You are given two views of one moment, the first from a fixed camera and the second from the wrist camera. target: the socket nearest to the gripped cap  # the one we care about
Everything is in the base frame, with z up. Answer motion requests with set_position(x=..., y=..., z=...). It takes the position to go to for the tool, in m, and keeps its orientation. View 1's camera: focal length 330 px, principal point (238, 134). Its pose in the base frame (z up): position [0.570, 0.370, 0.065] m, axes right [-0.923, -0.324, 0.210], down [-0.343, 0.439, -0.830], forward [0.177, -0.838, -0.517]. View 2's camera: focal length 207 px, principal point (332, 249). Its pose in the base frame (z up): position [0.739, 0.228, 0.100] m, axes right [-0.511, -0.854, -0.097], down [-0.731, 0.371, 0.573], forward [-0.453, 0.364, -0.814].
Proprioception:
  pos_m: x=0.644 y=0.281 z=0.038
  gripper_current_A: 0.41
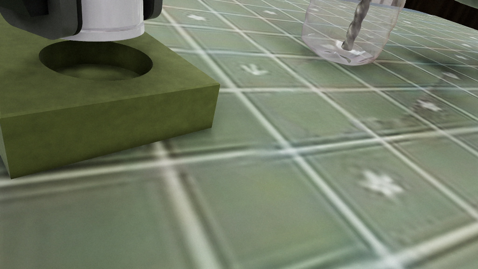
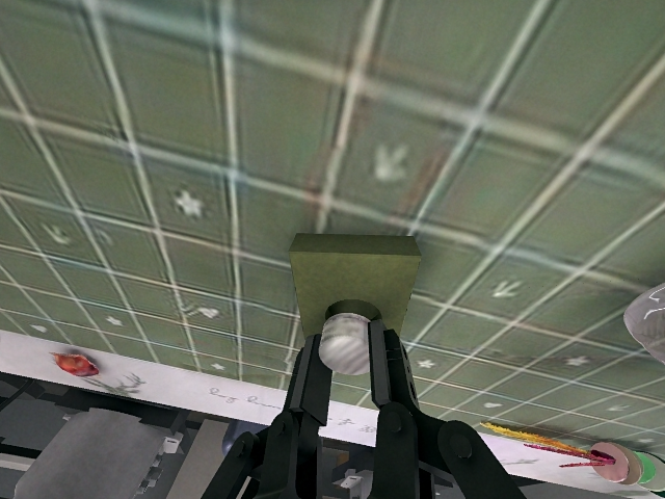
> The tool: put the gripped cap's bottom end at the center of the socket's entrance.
set_position(x=0.643, y=0.280, z=0.028)
